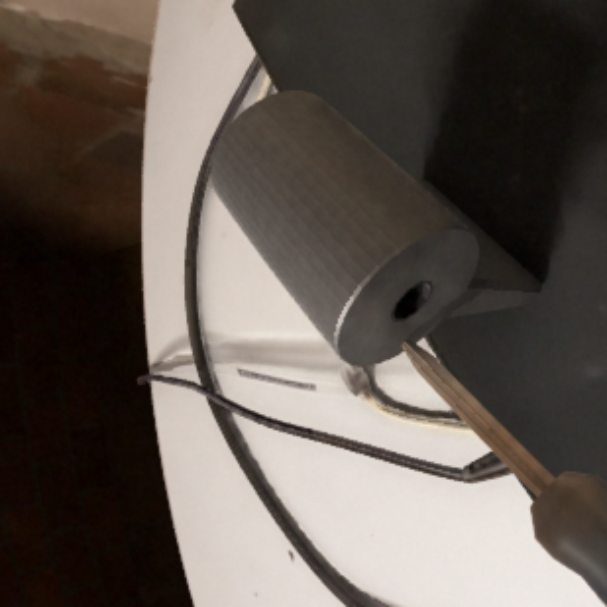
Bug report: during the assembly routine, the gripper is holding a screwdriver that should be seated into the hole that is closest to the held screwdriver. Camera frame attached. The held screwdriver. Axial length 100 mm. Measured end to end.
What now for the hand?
Swing the screwdriver's tail end 4° away from the viewer, pivoting on its leading end. Shift the screwdriver 6 mm to the right and 9 mm toward the viewer. Then guide it straight in.
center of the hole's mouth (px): (412, 301)
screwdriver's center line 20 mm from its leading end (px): (479, 419)
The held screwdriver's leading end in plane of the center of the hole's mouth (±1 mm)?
yes
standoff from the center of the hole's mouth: 0 mm
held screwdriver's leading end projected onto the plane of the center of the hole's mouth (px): (403, 341)
